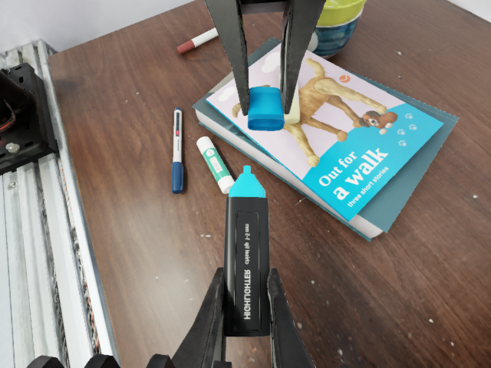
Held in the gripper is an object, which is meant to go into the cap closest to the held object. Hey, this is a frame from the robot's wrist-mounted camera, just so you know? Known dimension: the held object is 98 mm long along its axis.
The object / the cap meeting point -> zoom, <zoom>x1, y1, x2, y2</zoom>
<zoom>180, 100, 320, 240</zoom>
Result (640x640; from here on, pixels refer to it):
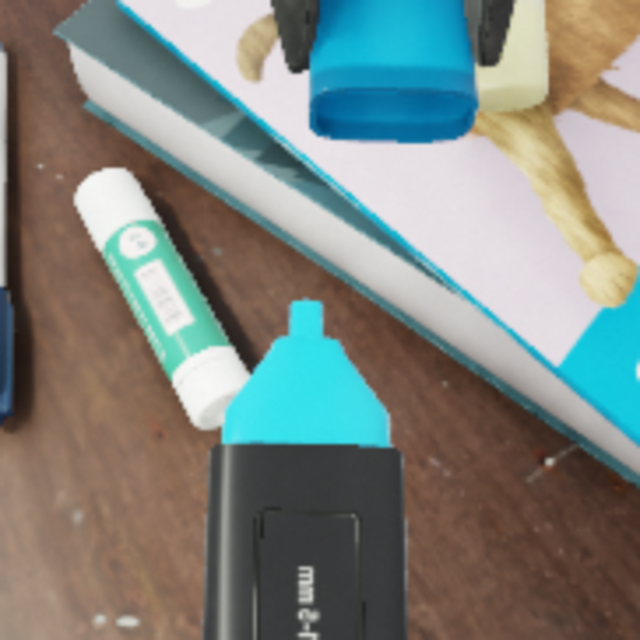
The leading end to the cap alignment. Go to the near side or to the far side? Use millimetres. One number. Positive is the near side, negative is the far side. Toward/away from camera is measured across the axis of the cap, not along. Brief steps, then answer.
Leading end at (306, 299), cap at (392, 116)
Gap along the axis ≈ 31.4 mm
Pushed straight in, it lands at (304, 131)
Its miss has a component of 10.8 px to the far side
Scale that way ≈ 3.96 px/mm
Offset = 10.8 / 3.96 = 2.7 mm
=> +2.7
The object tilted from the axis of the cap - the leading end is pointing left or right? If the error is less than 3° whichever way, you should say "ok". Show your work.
Leading end at (306, 299)
30 mm back along its center line: (305, 490)
If it were straight, that would be at (308, 489)
The difference has a component of 2.9 px left
At about 7.22 px/mm, that's 2.9 / 7.22 = 0.4 mm
Its back end leans asin(0.4 / 30) = 1° that way, so its leading end points right
=> ok
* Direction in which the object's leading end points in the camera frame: [0.01, -0.92, 0.40]
